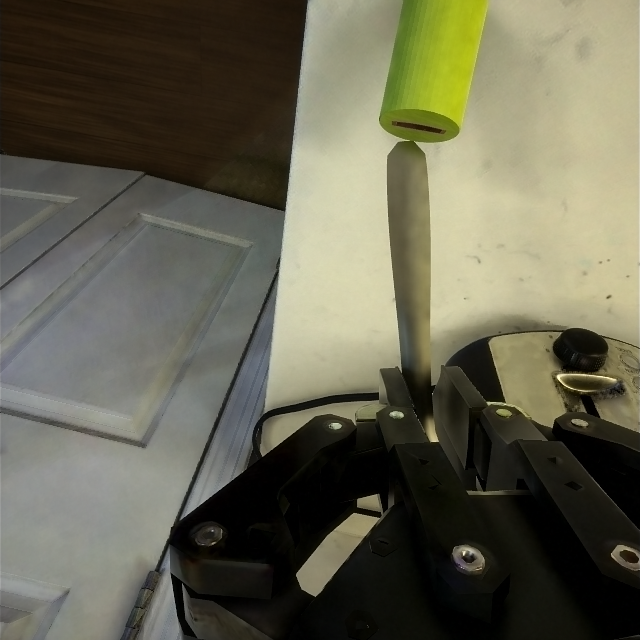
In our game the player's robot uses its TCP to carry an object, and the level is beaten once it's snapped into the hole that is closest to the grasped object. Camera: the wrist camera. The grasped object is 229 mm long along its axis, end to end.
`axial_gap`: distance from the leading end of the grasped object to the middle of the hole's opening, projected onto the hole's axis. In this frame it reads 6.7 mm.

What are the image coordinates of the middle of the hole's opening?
(418, 127)

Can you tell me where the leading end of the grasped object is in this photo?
(405, 142)

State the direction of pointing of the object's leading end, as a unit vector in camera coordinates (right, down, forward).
[-0.03, -1.00, 0.10]

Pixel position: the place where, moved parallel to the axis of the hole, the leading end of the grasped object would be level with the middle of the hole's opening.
(408, 126)

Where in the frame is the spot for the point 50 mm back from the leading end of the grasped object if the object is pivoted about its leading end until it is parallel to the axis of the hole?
(380, 258)

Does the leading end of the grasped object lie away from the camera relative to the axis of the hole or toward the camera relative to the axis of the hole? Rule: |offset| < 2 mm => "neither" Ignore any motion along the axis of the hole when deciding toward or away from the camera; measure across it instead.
neither

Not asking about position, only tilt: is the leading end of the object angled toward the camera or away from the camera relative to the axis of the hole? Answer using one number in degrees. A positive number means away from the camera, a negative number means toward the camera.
8.4

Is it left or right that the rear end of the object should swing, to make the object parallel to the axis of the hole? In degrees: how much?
Left, 13.9 deg

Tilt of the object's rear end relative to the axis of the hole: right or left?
Right
